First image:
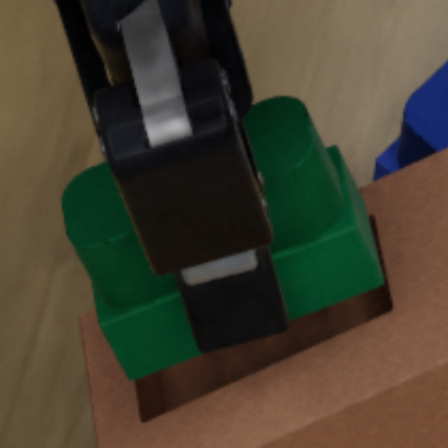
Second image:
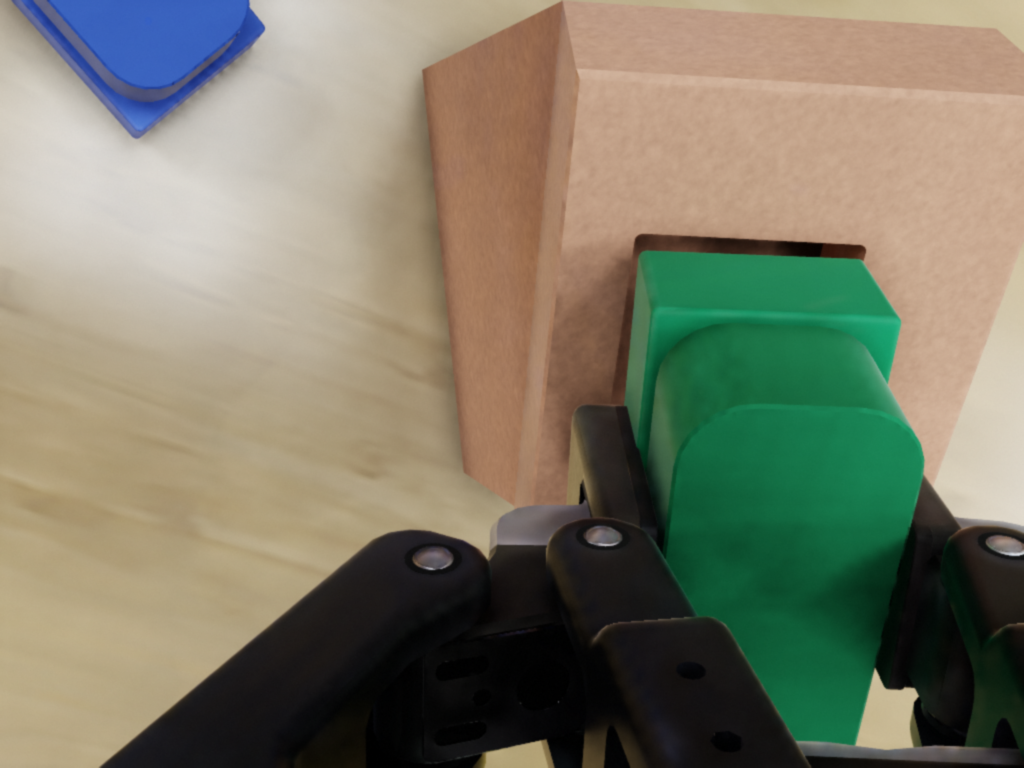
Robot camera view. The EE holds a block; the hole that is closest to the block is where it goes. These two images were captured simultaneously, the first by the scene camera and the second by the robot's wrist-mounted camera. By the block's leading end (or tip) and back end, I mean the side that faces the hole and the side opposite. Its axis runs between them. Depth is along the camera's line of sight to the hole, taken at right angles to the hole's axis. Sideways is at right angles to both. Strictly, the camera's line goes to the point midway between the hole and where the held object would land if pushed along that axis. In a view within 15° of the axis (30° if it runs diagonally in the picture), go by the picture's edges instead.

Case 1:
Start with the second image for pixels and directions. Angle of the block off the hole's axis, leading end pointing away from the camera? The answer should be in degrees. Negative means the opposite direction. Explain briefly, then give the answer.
If it were straight, the block would be seen about 40° from end-on
It's seen about 33° from end-on
Its back end leans 40 - 33 = 7° closer to the camera, so its leading end points farther from the camera
Answer: +7

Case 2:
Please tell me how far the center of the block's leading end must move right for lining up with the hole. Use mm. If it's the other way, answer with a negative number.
-0.5

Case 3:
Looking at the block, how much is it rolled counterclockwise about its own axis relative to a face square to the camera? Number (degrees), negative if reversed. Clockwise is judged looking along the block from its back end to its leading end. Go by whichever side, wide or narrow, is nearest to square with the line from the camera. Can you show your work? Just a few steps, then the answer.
Across its leading end, its midline runs from (620, 444) to (826, 452)
Square to the camera, that would run from (623, 474) to (826, 421)
So it's rolled about 20° clockwise
Answer: -20

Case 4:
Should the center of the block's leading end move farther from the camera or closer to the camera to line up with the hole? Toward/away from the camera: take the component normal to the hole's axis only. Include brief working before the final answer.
The second image: leading end at (723, 448), hole at (713, 422)
The first image: leading end at (247, 291), hole at (257, 318)
Let g be the gap along the axis, d the offset away from the second image's camera, and s the offset to the right in the second image
s ≈ 0.5 mm
In the second image it looks 4.1 mm out along the axis: 0.63 g + 0.78 d = 4.1
In the first image it looks 6.4 mm out along the axis: 0.76 g - 0.05 d - 0.64 s = 6.4
Solving: g = 8.7 mm, d = -1.8 mm
Answer: farther

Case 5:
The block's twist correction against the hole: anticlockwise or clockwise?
The twist correction is clockwise.
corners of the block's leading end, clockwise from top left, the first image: (113, 297), (364, 200), (385, 285), (129, 382)
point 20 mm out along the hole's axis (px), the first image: (218, 264)
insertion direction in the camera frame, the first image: [0.44, 0.62, 0.65]
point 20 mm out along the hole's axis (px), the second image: (736, 507)
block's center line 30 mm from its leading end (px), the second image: (757, 573)
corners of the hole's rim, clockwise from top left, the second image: (635, 233), (868, 245), (775, 575), (585, 568)
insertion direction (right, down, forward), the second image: [-0.03, -0.58, 0.82]
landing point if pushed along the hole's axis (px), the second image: (713, 413)
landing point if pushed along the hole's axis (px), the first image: (264, 314)

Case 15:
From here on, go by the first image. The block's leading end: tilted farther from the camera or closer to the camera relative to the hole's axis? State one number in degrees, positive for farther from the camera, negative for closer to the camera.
-1
